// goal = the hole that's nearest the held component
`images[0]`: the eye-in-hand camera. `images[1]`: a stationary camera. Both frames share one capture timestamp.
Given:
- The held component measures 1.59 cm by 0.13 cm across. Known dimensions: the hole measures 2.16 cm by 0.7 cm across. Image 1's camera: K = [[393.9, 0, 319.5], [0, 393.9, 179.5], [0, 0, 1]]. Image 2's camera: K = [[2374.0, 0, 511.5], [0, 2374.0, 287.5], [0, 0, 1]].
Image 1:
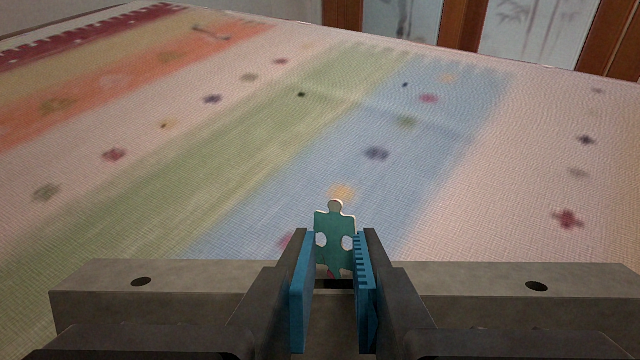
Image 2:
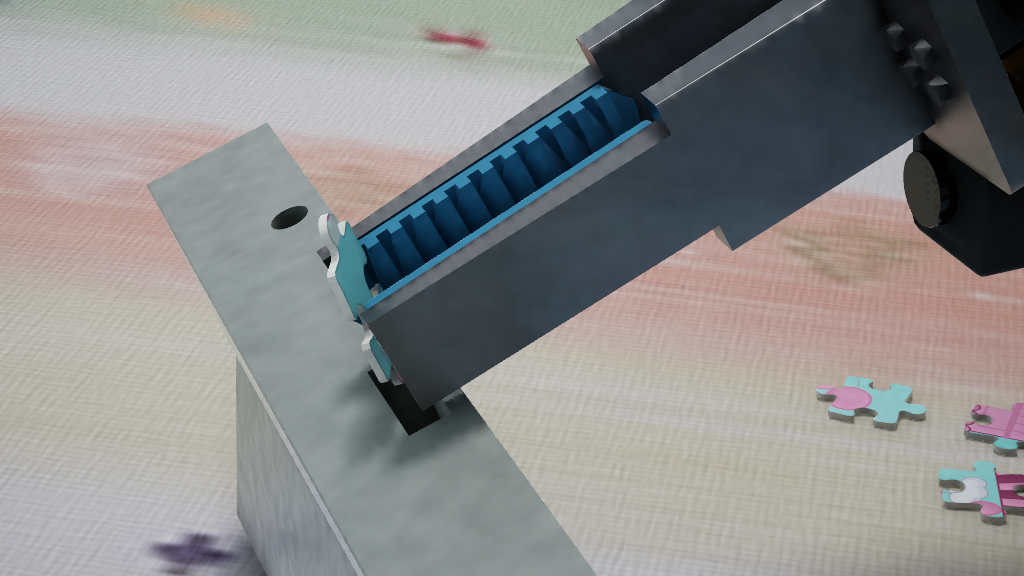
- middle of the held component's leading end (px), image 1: [334, 278]
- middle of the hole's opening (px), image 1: [333, 283]
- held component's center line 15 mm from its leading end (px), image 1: [334, 238]
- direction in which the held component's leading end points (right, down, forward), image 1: [0.01, 0.97, 0.25]
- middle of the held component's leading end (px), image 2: [402, 379]
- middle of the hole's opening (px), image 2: [408, 391]
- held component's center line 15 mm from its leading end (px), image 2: [362, 299]
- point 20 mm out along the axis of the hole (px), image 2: [355, 284]
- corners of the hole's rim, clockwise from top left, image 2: [366, 372], [407, 350], [451, 412], [408, 435]
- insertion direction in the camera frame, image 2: [0.35, 0.79, 0.50]
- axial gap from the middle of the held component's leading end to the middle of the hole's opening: 2 mm
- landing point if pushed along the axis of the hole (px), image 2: [407, 390]
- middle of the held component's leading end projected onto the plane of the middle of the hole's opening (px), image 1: [334, 283]
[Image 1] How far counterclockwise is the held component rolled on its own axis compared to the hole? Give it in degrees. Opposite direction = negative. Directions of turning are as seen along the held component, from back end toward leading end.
-24
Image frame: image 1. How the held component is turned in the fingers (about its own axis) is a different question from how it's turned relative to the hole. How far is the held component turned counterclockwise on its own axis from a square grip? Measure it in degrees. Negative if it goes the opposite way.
-24
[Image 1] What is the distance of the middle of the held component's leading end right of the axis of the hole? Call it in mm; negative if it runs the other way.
0
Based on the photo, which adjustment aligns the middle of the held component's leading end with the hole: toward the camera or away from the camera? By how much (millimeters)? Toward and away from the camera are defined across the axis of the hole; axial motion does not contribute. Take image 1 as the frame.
0 mm
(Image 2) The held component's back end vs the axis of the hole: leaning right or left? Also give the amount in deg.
0°
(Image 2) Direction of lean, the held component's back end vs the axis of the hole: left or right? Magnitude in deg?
0°
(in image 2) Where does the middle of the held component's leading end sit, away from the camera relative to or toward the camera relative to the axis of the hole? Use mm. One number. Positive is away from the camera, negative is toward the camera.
0
